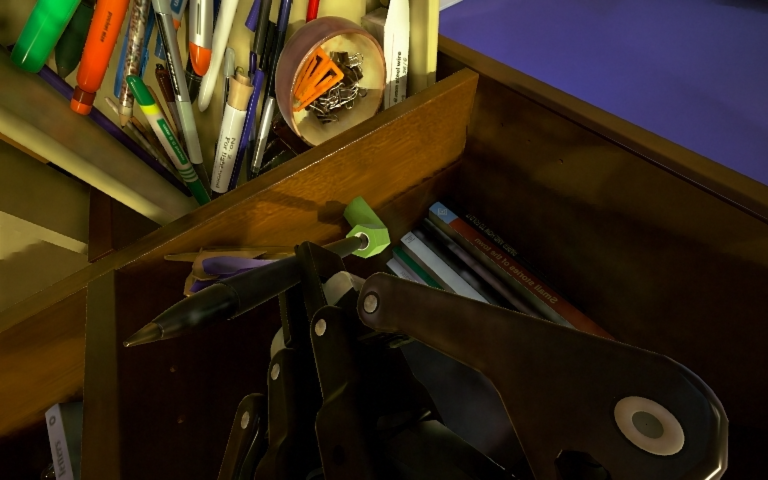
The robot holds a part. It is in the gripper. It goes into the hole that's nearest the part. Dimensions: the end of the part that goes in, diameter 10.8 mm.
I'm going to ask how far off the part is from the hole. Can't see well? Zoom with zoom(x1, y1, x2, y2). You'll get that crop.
zoom(300, 190, 400, 290)
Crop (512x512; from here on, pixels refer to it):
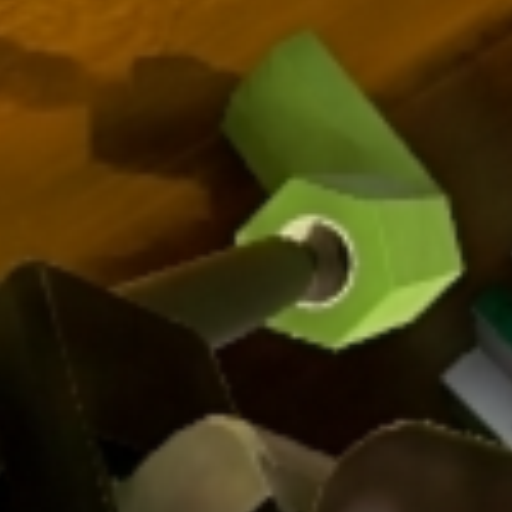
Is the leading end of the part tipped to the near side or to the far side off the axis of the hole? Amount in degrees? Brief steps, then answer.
Leading end at [301, 261]
30 mm back along its center line: [225, 294]
If it were straight, that would be at [208, 277]
The difference has a component of 13.1 px to the near side
At about 7.21 px/mm, that's 13.1 / 7.21 = 1.8 mm
Its tail end leans asin(1.8 / 30) = 3° that way, so its leading end points to the far side
=> Far side, 3 degrees
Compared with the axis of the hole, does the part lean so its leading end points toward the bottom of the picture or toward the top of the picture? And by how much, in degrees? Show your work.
Leading end at [301, 261]
30 mm back along its center line: [225, 294]
If it were straight, that would be at [208, 277]
The difference has a component of 20.0 px toward the bottom of the picture
At about 7.97 px/mm, that's 20.0 / 7.97 = 2.5 mm
Its tail end leans asin(2.5 / 30) = 5° that way, so its leading end points toward the top of the picture
=> Up, 5 degrees
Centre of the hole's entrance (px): [312, 262]
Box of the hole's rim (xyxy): [273, 221, 351, 304]
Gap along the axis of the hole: 8.0 mm
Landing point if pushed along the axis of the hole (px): [321, 257]
